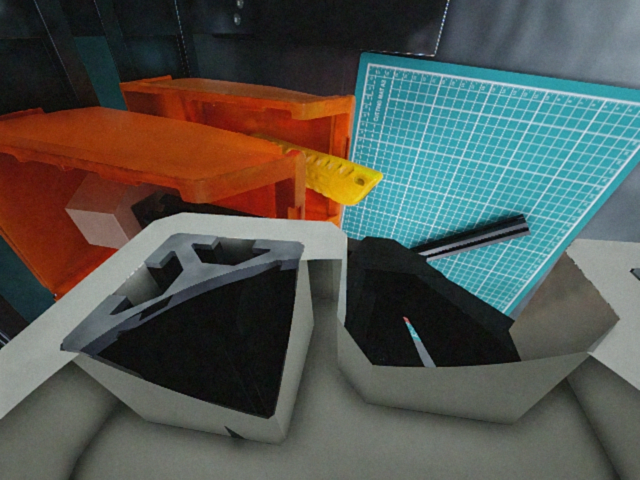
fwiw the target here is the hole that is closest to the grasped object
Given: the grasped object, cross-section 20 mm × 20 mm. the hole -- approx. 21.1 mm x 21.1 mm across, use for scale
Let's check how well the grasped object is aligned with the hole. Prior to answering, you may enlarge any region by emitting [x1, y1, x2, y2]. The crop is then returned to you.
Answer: [110, 160, 210, 260]
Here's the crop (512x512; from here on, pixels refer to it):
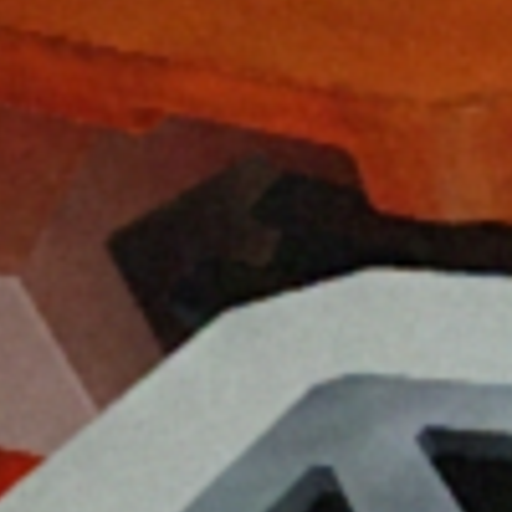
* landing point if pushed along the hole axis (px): [258, 290]
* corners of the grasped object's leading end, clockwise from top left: [289, 165], [385, 286], [274, 415], [160, 300]

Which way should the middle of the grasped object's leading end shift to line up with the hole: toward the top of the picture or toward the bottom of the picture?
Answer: up

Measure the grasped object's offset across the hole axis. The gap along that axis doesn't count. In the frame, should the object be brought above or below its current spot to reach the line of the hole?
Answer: Above
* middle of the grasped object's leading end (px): [281, 292]

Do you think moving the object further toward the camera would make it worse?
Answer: No

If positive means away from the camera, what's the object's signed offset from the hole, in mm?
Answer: +3.8 mm
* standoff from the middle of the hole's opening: 3.4 mm
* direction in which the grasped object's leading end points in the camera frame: [-0.92, -0.23, 0.33]
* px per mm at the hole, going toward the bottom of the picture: 9.1
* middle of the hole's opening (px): [229, 278]
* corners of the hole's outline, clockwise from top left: [100, 238], [262, 148], [337, 311], [196, 411]

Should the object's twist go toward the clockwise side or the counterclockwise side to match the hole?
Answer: clockwise

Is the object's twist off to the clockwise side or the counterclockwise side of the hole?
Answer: counterclockwise

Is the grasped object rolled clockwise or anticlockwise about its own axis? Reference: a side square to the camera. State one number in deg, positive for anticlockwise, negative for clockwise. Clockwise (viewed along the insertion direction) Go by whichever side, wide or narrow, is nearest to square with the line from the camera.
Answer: -28.2
